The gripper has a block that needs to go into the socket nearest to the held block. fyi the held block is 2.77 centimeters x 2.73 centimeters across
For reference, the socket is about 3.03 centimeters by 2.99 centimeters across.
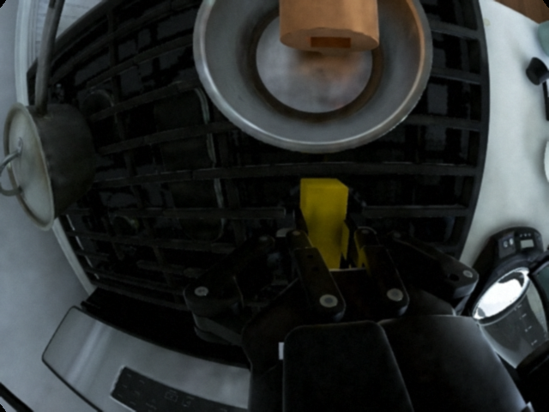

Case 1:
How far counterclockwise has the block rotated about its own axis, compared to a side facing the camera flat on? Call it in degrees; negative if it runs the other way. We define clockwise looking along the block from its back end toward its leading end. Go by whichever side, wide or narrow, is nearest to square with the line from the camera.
-14
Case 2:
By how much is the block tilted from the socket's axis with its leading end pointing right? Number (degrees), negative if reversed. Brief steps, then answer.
Leading end at x=323, y=182
30 mm back along its center line: x=320, y=223
If it were straight, that would be at x=320, y=221
The difference has a component of 0.8 px right
At about 1.39 px/mm, that's 0.8 / 1.39 = 0.6 mm
Its back end leans asin(0.6 / 30) = 1° that way, so its leading end points left
Final answer: -1
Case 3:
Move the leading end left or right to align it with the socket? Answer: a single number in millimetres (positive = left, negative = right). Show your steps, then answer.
Leading end at x=323, y=182, socket at x=329, y=42
Gap along the axis ≈ 96.8 mm
Pushed straight in, it lands at x=326, y=34
Its miss has a component of 2.7 px left
Scale that way ≈ 1.54 px/mm
Offset = 2.7 / 1.54 = 1.8 mm
Final answer: -1.8
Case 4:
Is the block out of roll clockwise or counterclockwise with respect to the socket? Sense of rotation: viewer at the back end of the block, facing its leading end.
Clockwise
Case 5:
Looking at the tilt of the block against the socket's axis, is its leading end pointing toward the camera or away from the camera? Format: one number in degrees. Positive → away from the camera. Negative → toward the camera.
6
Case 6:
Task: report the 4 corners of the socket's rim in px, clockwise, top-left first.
x=304, y=37, x=351, y=37, x=350, y=48, x=311, y=47
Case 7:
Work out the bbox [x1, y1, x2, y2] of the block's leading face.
[300, 178, 349, 187]
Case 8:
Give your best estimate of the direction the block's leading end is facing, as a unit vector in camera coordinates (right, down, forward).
[-0.01, -0.94, -0.33]
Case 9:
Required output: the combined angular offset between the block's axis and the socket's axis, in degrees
6°
